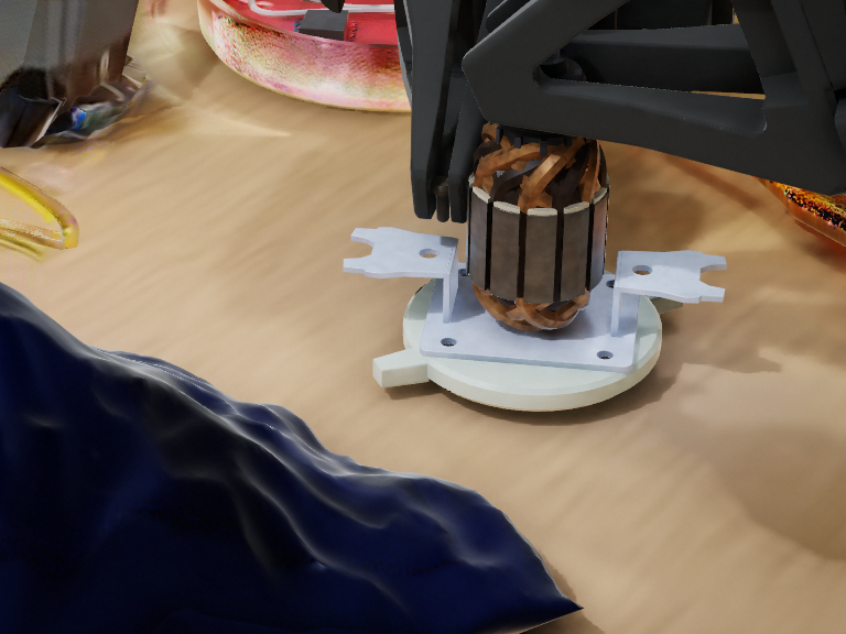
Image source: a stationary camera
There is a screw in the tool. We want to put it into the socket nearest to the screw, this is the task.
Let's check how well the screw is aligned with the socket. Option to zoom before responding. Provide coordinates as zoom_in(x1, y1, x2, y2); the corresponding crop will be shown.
zoom_in(390, 150, 520, 280)
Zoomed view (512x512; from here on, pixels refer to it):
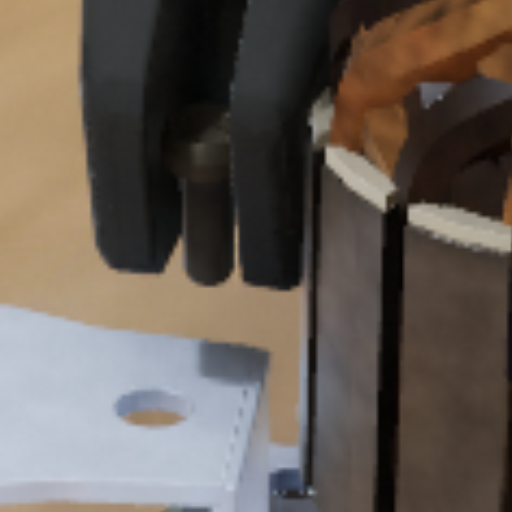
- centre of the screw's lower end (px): (209, 275)
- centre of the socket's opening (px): (153, 407)
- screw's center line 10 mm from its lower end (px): (206, 121)
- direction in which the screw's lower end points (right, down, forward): [0.02, 0.79, 0.61]
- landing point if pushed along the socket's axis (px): (206, 397)
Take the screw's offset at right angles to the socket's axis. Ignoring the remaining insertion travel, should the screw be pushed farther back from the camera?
No.
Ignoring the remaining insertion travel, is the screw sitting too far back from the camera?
Yes.
